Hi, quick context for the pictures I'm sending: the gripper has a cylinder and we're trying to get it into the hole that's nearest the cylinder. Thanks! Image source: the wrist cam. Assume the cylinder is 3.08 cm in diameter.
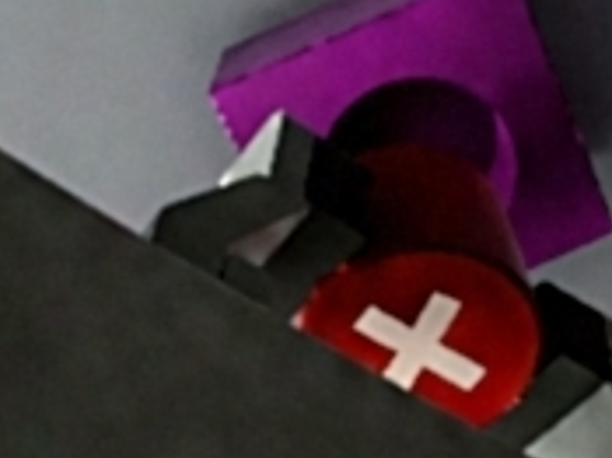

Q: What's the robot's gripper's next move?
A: Swing the cylinder's tail end 6.7 degrees toward the viewer, pivoting on its leading end. Shift the cylinder 4.4 mm to the right and 4.5 mm toward the viewer. Then slide it straight in.
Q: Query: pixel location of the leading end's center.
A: (404, 237)
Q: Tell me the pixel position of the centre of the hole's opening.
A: (417, 174)
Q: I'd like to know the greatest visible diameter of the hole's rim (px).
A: 199 px
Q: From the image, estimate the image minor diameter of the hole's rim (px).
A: 187 px
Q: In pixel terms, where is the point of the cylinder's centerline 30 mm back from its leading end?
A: (422, 349)
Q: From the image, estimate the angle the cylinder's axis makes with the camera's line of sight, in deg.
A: 28.5 degrees
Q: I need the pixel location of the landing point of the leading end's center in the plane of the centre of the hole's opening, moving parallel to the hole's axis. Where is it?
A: (397, 207)
